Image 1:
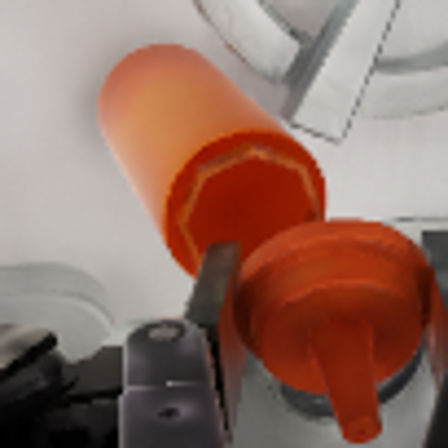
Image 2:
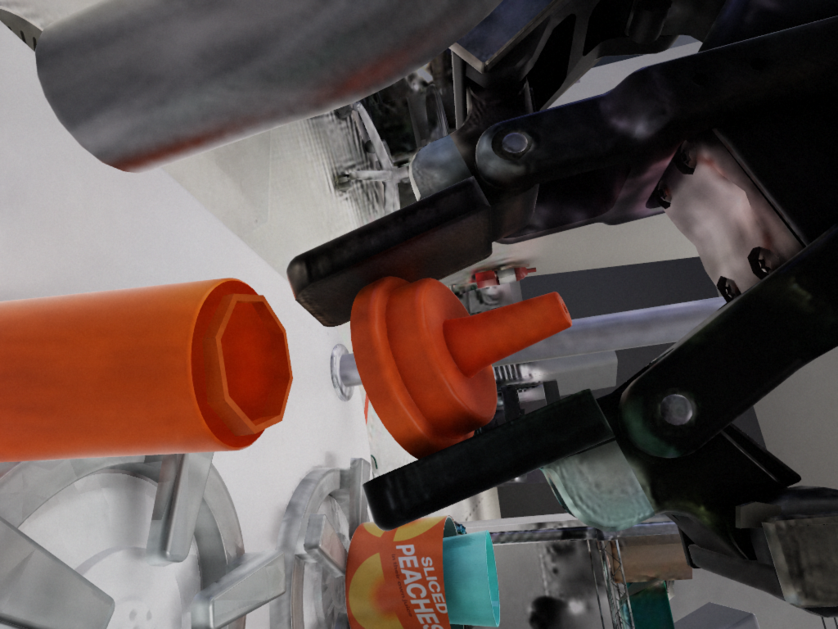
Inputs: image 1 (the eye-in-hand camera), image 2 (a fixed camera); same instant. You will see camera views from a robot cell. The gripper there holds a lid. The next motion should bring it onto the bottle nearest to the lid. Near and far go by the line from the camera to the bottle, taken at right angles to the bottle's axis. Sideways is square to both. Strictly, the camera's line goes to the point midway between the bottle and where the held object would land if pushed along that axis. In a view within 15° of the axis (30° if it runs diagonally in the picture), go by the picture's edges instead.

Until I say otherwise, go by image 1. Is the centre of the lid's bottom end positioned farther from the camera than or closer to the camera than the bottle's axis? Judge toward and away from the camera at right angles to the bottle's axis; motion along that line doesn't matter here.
Farther
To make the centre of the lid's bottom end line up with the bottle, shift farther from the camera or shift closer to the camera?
Closer
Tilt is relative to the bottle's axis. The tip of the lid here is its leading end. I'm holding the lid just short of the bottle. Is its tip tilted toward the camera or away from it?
Toward the camera.
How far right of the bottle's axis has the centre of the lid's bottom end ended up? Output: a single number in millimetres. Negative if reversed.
5.4
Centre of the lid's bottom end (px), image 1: [332, 291]
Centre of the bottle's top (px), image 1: [252, 219]
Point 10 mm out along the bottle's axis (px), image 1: [265, 240]
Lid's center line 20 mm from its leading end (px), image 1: [343, 381]
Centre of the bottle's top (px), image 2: [260, 361]
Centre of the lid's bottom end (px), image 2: [406, 371]
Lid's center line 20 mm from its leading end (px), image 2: [501, 326]
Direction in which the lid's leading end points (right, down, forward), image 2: [-0.82, 0.43, 0.38]
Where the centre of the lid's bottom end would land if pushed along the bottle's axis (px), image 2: [256, 392]
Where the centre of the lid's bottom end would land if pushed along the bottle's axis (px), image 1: [285, 219]
